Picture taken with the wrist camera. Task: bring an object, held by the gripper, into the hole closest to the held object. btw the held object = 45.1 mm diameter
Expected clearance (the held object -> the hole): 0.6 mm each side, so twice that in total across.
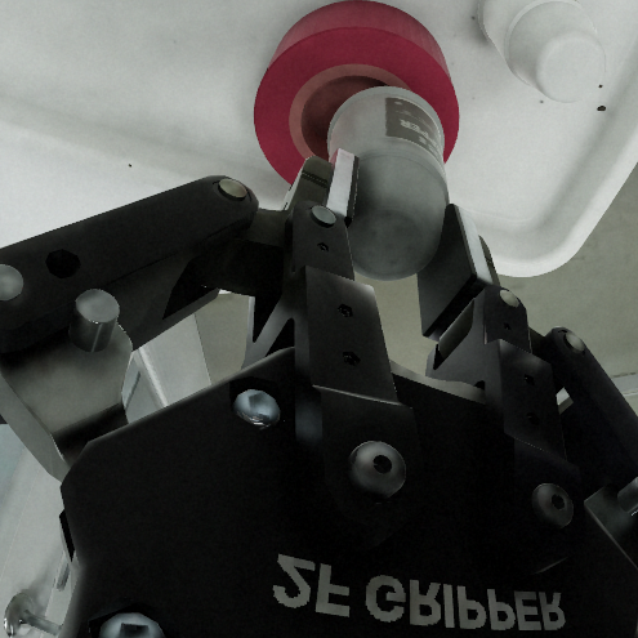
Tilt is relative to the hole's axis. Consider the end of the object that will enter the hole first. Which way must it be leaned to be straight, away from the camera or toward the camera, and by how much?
Toward the camera, 10°
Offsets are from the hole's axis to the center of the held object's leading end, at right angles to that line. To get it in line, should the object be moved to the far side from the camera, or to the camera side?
To the far side from the camera, 3 mm.
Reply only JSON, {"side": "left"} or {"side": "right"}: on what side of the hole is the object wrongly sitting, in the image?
{"side": "right"}
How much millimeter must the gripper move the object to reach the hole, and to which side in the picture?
12 mm to the left
